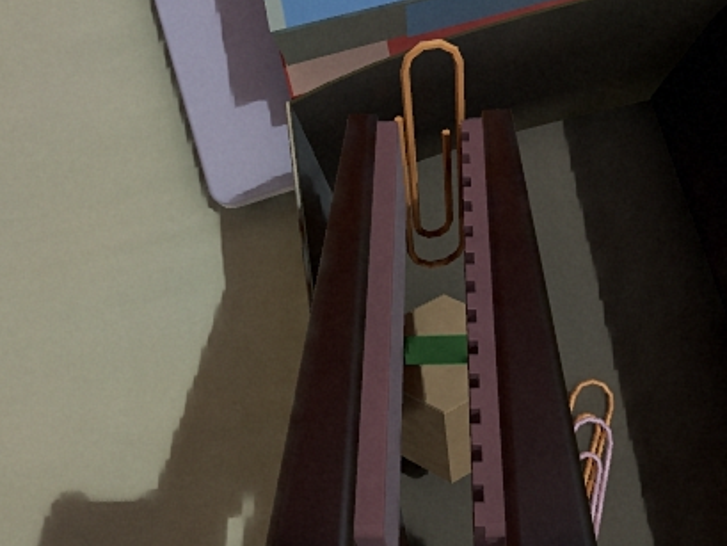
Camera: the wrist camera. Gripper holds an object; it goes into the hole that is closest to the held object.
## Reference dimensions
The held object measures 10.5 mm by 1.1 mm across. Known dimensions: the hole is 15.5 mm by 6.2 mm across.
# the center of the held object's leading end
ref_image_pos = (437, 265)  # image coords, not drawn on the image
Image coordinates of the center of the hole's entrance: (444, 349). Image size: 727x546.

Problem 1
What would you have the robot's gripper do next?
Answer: Roll the object 12° clockwise, as seen from its back end. Shift the object 0.32 cm to the near side. Then slide it straight in.
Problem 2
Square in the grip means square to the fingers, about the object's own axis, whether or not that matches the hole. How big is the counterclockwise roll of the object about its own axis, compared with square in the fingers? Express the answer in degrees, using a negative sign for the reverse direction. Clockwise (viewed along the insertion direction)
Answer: 12
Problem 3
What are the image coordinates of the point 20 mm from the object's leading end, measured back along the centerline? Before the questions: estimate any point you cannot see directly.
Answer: (433, 184)
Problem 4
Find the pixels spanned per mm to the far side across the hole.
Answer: 4.5
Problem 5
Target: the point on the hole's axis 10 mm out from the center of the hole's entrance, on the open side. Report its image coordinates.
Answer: (441, 319)
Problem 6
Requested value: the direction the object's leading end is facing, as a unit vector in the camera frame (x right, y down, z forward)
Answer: [0.05, 0.72, 0.70]
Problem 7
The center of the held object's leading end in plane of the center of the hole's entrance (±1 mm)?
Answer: No
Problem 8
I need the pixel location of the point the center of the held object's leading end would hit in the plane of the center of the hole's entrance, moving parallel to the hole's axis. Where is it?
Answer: (444, 335)
